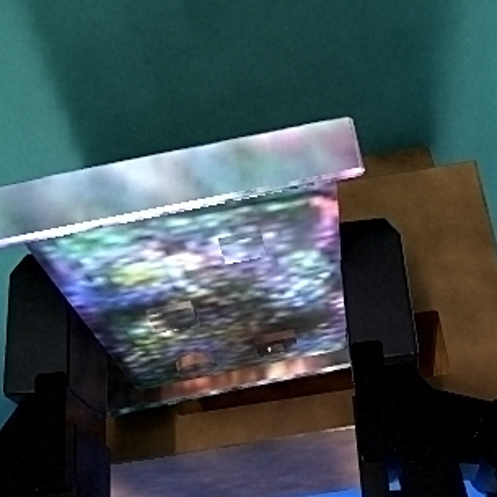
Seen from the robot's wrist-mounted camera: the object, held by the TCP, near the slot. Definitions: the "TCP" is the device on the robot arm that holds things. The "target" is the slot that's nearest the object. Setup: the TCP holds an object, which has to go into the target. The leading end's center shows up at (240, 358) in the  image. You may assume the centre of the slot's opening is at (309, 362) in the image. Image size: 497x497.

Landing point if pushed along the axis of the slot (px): (245, 369)
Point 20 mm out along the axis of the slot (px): (298, 313)
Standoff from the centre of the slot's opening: 5.1 mm
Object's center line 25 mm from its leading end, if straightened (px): (216, 293)
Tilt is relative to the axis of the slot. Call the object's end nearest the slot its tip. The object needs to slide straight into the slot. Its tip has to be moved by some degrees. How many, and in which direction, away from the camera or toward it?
4 degrees, toward the camera.
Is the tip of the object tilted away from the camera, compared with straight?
Yes
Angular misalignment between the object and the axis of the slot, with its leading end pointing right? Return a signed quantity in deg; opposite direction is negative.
0
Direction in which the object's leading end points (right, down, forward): [0.07, 0.37, 0.93]
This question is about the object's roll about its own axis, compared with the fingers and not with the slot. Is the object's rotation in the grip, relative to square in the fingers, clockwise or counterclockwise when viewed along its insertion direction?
Counterclockwise
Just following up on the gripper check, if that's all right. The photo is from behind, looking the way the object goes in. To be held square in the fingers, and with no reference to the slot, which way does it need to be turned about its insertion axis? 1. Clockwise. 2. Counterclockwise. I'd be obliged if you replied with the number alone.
1
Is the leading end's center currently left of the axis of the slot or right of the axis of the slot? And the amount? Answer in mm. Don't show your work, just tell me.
10.6 mm left
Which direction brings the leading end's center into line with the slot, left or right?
Right
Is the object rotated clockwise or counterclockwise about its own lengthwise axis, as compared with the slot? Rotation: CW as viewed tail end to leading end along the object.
Counterclockwise
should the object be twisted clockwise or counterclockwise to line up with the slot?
clockwise
